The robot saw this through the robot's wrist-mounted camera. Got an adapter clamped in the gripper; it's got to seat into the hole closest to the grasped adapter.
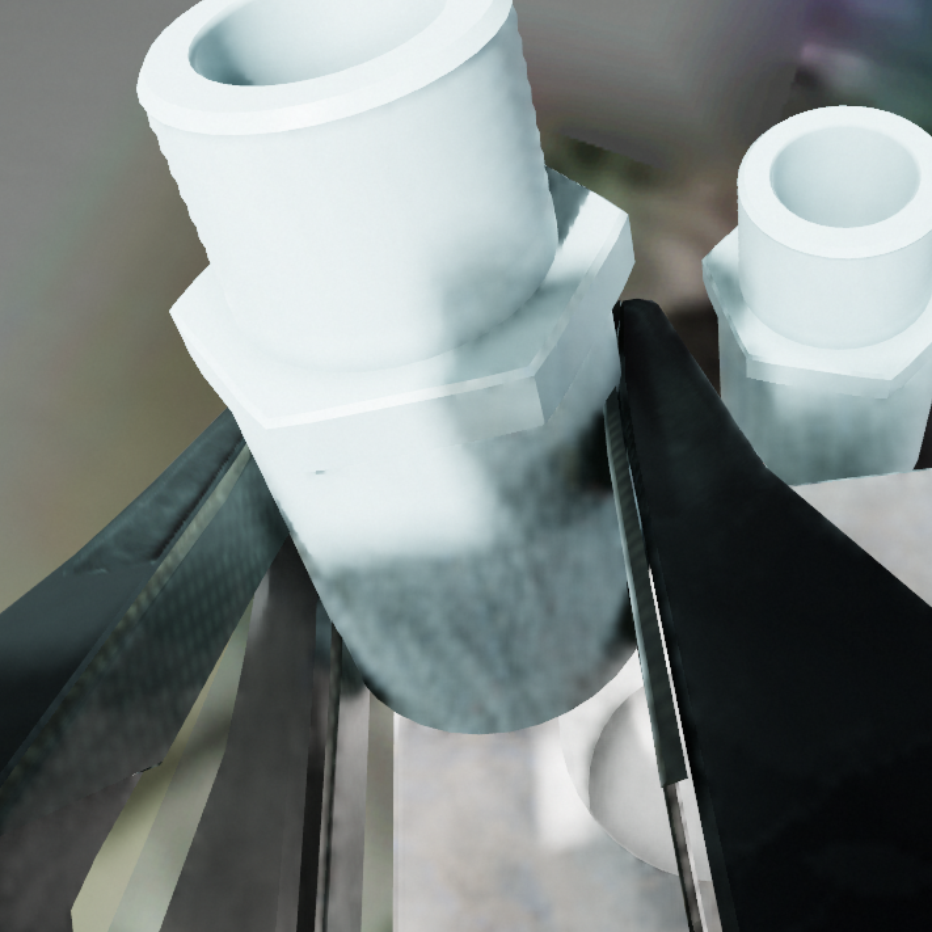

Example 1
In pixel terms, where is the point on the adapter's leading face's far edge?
(472, 477)
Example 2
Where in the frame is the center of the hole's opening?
(705, 719)
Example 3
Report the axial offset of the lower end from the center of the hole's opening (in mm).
26.1
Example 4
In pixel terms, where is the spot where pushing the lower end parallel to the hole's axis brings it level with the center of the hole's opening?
(534, 680)
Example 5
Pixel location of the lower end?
(495, 590)
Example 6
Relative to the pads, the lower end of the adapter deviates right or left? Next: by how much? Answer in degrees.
1° left
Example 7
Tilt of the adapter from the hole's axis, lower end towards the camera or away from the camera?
Towards
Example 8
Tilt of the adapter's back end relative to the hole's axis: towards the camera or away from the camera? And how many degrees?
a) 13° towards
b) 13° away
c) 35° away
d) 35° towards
b
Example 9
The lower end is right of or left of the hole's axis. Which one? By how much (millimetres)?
17.6 mm left
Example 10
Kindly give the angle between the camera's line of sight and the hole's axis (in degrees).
17
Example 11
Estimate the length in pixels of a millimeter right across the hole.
9.1
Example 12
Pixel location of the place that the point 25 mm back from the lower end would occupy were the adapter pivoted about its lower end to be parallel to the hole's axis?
(441, 466)
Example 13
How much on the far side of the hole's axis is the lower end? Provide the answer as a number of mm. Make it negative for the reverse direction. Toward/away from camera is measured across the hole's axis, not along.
9.0
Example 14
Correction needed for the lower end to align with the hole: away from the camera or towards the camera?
Towards
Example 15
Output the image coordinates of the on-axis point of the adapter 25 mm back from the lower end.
(440, 411)
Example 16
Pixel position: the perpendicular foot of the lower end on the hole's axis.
(697, 631)
